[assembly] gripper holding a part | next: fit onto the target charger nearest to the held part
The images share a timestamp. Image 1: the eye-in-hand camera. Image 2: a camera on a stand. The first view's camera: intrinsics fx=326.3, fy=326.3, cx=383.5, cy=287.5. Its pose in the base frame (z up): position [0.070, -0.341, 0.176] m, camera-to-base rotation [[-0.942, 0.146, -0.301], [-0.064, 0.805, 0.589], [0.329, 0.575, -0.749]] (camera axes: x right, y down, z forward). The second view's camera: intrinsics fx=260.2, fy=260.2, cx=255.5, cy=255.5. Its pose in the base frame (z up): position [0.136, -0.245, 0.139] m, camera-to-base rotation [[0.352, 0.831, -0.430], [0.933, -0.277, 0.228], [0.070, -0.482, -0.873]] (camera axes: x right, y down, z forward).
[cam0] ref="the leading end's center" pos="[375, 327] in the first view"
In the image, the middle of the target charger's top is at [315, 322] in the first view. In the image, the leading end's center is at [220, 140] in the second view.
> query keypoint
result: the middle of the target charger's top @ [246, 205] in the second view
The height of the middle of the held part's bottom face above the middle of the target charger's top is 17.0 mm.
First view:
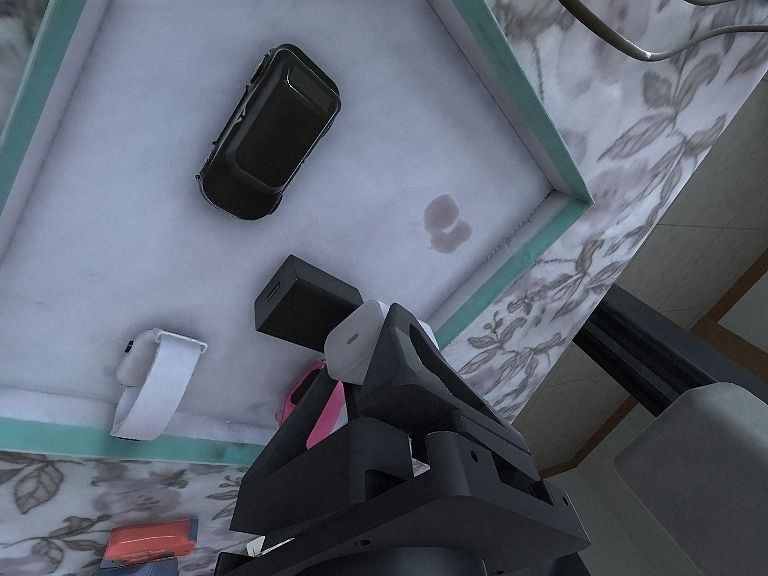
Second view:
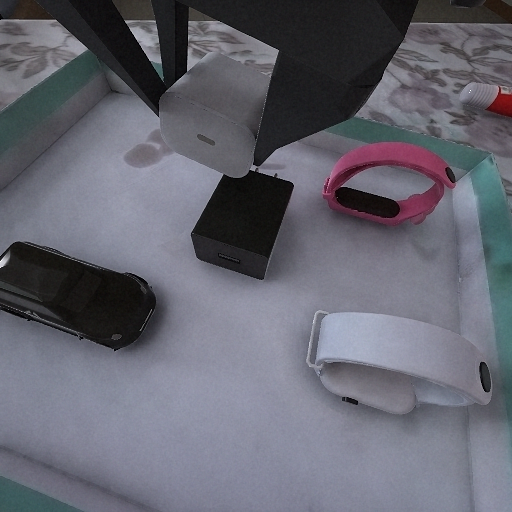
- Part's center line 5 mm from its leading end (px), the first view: [377, 334]
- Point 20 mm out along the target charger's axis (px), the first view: [321, 347]
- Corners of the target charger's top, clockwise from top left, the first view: [296, 279], [368, 314], [330, 357], [255, 331]
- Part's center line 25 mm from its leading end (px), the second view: [228, 92]
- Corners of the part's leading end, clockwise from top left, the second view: [205, 106], [263, 133], [237, 180], [168, 149]
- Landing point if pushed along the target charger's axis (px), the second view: [221, 166]
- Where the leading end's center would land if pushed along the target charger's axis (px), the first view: [366, 308]
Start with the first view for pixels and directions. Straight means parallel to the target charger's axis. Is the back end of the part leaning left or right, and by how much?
Left, 6°
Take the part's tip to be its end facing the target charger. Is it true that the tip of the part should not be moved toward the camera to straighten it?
Yes
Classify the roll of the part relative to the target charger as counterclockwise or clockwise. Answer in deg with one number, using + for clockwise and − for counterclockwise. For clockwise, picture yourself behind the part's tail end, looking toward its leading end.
0
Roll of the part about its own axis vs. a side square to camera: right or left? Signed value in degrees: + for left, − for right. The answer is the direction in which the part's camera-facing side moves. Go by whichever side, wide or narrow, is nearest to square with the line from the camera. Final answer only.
+35
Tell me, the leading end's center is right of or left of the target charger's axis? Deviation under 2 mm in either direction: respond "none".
Right
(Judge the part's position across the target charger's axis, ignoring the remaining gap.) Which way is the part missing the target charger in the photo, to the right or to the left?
It's missing it to the right.
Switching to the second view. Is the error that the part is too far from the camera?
Yes
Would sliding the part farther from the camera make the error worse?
Yes
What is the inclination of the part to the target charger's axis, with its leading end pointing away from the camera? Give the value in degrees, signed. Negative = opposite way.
0
